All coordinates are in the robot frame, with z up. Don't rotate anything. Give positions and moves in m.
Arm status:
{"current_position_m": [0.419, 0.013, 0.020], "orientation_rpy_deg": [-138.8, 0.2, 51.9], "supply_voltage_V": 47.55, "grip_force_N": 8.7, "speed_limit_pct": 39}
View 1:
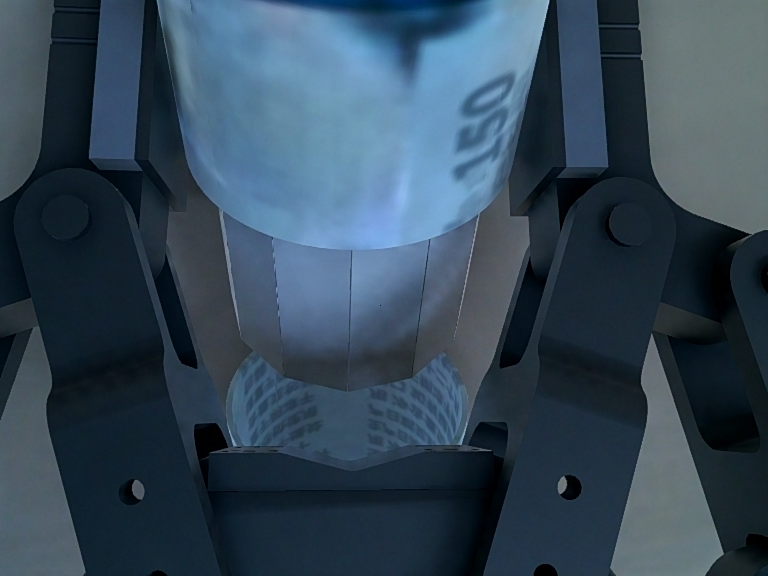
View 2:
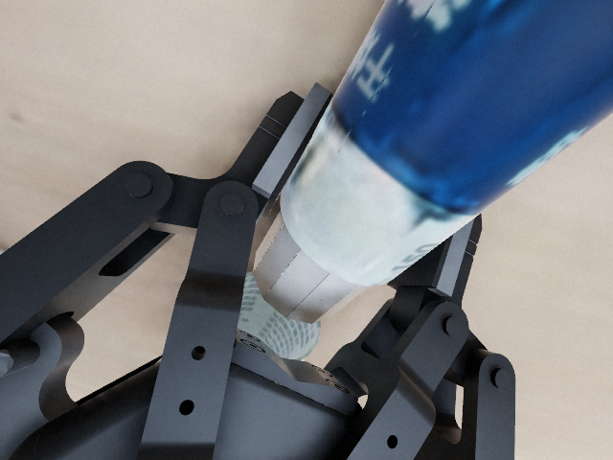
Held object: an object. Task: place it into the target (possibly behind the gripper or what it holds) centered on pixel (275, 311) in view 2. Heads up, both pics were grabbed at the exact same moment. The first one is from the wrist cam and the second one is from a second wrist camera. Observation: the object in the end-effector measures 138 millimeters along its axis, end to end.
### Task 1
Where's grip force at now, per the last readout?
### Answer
8.7 N
